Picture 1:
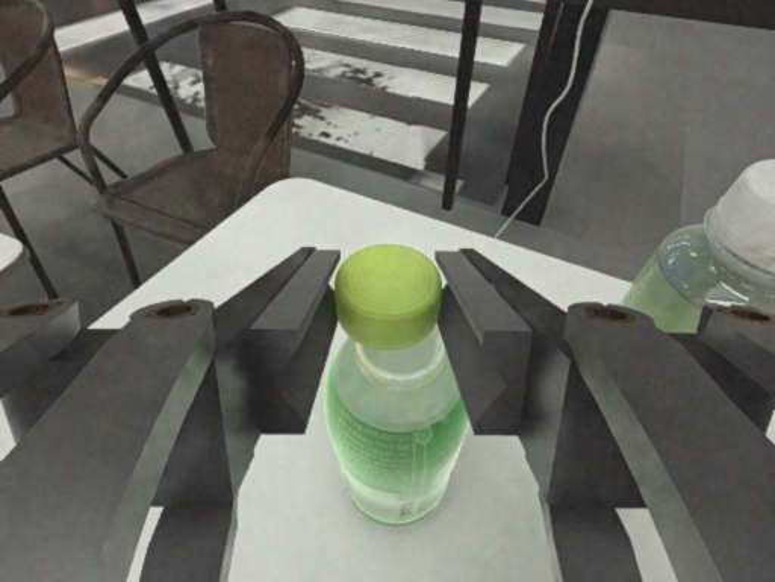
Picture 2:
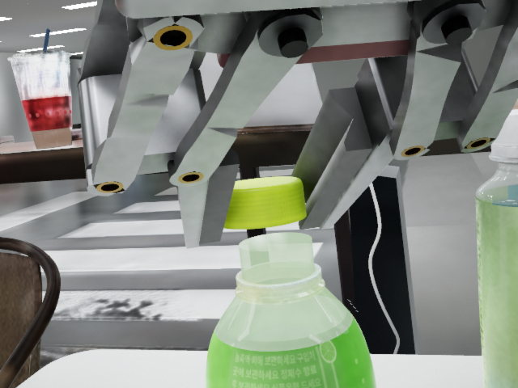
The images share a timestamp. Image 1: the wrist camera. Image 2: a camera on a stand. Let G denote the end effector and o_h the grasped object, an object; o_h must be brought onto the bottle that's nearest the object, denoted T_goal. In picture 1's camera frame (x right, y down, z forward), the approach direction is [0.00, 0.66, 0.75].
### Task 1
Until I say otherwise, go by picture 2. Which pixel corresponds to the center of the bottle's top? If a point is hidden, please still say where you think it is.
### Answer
x=275, y=241
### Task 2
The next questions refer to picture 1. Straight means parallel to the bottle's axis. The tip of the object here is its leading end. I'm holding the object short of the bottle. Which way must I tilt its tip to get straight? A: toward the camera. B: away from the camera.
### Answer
B
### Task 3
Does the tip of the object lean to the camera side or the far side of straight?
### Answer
It leans to the camera side, by 1.6°.
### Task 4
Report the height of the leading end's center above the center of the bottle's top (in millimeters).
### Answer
8.8
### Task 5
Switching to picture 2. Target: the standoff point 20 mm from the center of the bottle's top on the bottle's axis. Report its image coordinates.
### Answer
x=269, y=185
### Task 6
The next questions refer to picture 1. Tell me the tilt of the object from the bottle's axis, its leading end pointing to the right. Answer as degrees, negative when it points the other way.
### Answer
-0.3
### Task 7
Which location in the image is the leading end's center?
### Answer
x=387, y=307
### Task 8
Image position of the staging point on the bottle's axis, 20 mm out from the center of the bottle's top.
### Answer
x=402, y=276
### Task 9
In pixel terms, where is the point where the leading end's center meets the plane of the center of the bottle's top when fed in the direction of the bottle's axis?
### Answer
x=387, y=325
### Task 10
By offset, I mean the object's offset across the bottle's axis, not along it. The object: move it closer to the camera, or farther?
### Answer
Farther
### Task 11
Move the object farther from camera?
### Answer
Yes
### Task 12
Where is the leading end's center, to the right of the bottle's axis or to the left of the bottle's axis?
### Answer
left
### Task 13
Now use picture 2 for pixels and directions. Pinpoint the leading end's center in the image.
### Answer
x=262, y=219
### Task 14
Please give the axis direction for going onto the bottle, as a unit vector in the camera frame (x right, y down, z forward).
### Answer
[0.11, 0.98, 0.16]
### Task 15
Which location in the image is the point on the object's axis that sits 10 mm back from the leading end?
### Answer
x=259, y=190
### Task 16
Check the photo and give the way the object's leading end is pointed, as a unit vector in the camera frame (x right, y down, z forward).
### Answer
[0.11, 0.99, 0.13]
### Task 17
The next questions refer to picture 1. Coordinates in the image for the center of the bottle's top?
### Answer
x=401, y=320
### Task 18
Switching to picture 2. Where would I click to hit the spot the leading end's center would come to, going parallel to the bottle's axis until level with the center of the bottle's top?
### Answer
x=264, y=244
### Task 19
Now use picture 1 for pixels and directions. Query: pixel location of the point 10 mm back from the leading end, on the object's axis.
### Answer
x=388, y=284
